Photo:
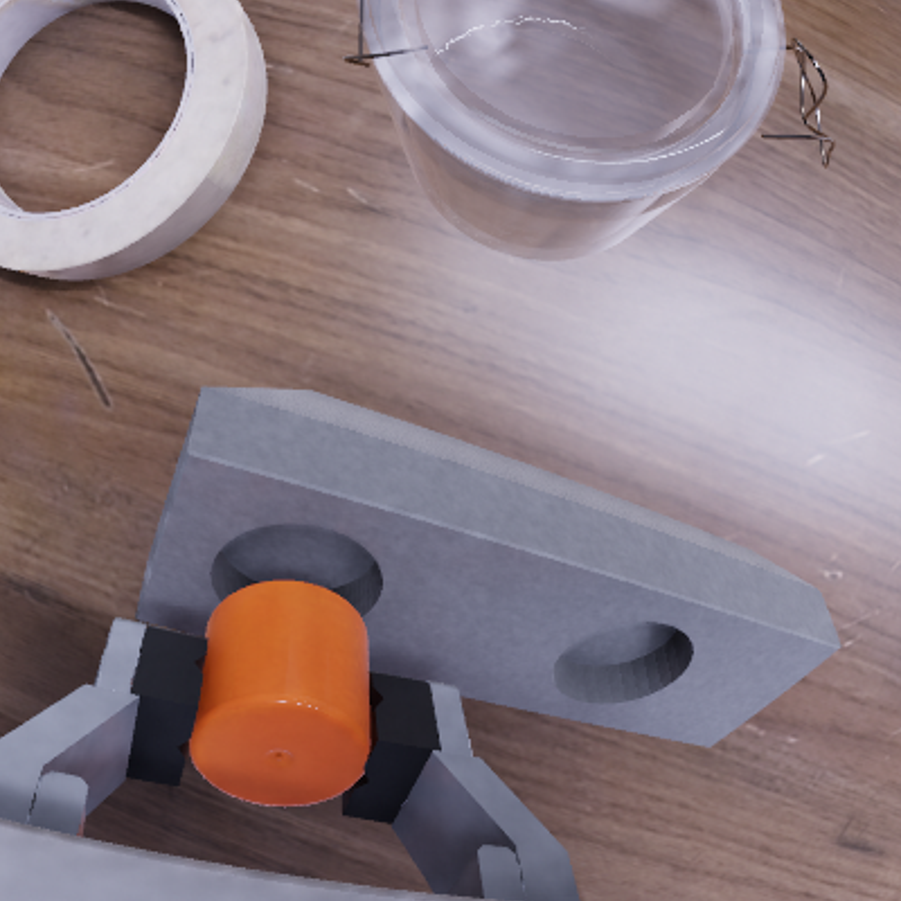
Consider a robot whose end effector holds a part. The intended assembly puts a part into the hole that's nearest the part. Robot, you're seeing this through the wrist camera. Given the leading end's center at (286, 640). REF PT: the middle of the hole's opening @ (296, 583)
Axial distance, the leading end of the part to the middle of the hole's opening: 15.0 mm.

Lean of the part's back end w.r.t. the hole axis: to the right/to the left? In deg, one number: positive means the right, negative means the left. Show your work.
Leading end at (286, 640)
20 mm back along its center line: (280, 736)
If it were straight, that would be at (278, 748)
The difference has a component of 1.7 px to the right
At about 6.72 px/mm, that's 1.7 / 6.72 = 0.3 mm
Its back end leans asin(0.3 / 20) = 1° that way, so its leading end points to the left
Answer: 1

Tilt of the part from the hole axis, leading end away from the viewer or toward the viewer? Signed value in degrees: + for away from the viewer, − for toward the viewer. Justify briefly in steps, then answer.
If it were straight, the part would be seen about 55° from end-on
It's seen about 45° from end-on
Its back end leans 55 - 45 = 10° toward the viewer, so its leading end points away from the viewer
Answer: 10

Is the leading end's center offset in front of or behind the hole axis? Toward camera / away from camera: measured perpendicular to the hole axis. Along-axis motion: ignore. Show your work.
Leading end at (286, 640), hole at (296, 583)
Gap along the axis ≈ 15.0 mm
Pushed straight in, it lands at (292, 571)
Its miss has a component of 11.6 px toward the viewer
Scale that way ≈ 3.59 px/mm
Offset = 11.6 / 3.59 = 3.2 mm
Answer: in front

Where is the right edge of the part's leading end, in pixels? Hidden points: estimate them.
(367, 646)

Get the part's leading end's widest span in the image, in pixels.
161 px

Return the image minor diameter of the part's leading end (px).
113 px

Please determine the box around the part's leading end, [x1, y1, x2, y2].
[206, 580, 367, 693]

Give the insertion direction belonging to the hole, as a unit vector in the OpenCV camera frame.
[0.07, -0.75, 0.66]

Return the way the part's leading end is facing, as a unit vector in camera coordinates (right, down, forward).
[0.05, -0.63, 0.77]
